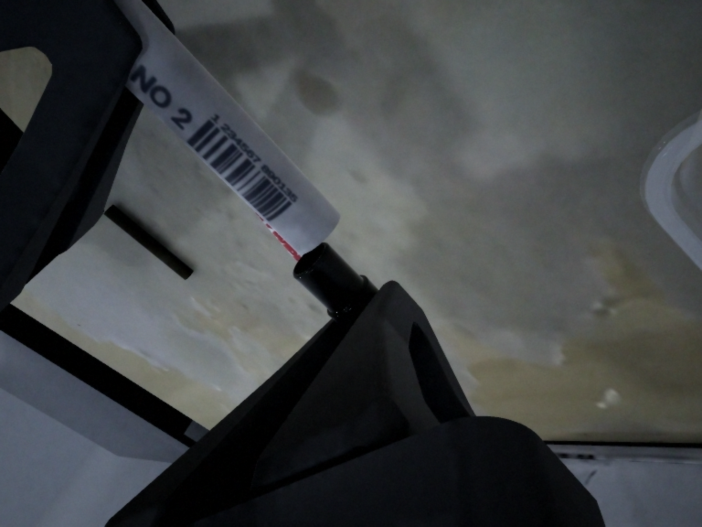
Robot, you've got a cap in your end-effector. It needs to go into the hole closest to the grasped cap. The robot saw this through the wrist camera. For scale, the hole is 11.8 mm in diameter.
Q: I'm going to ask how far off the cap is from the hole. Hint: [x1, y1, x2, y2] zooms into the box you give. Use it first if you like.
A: [220, 210, 380, 370]
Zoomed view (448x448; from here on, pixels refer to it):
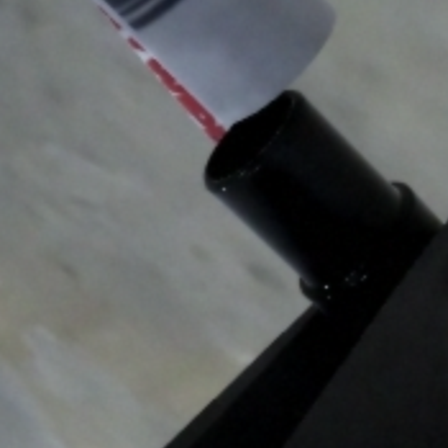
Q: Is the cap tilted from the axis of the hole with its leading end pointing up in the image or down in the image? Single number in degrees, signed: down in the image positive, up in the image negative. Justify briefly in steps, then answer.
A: Leading end at (248, 135)
10 mm back along its center line: (324, 209)
If it were straight, that would be at (324, 209)
The difference has a component of 0.3 px up in the image
At about 11.13 px/mm, that's 0.3 / 11.13 = 0.0 mm
Its back end leans asin(0.0 / 10) = 0° that way
Answer: 0
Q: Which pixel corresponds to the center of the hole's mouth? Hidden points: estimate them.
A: (277, 63)
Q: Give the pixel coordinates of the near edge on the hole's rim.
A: (293, 77)
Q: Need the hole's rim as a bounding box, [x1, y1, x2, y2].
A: [226, 13, 329, 116]
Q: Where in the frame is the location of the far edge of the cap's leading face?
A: (235, 119)
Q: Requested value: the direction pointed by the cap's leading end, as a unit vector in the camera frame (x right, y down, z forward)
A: [-0.65, -0.66, -0.39]
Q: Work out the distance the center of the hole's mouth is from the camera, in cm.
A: 11.3 cm
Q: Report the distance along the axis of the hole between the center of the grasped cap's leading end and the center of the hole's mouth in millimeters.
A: 2.9 mm
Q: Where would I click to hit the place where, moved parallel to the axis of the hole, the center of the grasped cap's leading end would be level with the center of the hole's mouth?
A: (226, 113)
